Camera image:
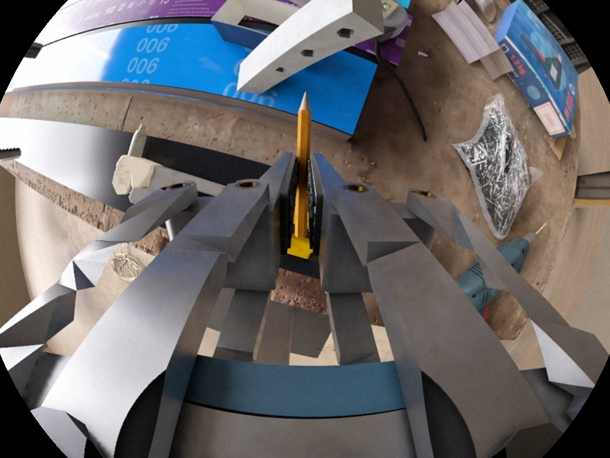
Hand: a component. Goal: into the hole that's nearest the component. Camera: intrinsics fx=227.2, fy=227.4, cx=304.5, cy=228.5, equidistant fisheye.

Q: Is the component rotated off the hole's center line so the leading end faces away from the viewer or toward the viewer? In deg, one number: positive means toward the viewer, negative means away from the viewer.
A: 5
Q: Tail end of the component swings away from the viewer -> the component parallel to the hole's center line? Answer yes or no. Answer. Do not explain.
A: no
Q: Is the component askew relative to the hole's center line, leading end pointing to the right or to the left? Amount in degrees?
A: 1 degree left
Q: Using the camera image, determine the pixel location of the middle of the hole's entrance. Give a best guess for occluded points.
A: (308, 53)
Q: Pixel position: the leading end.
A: (305, 91)
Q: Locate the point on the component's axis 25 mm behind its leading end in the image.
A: (304, 132)
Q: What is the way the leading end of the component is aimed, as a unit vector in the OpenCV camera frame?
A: [0.03, -0.95, -0.32]
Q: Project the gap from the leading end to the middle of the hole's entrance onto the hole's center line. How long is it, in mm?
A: 28.6 mm
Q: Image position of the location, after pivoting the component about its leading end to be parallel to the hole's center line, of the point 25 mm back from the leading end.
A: (303, 131)
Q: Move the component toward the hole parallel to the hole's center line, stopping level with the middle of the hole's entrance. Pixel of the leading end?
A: (308, 51)
